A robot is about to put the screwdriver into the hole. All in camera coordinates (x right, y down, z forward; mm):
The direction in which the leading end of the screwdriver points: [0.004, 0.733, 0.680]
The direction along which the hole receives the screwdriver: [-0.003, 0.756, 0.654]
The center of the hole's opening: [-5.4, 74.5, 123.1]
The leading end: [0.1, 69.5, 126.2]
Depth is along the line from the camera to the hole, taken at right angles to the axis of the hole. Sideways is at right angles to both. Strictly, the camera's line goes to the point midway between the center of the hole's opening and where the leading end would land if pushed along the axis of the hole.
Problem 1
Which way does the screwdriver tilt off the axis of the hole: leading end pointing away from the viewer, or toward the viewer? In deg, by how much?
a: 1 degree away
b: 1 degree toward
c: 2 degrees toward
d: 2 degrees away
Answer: d

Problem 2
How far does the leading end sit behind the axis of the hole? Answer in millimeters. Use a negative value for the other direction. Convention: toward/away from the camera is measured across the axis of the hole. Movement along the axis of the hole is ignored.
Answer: 5.2

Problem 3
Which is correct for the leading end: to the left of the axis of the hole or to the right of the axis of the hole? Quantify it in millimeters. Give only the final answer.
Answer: Right, 5.7 mm
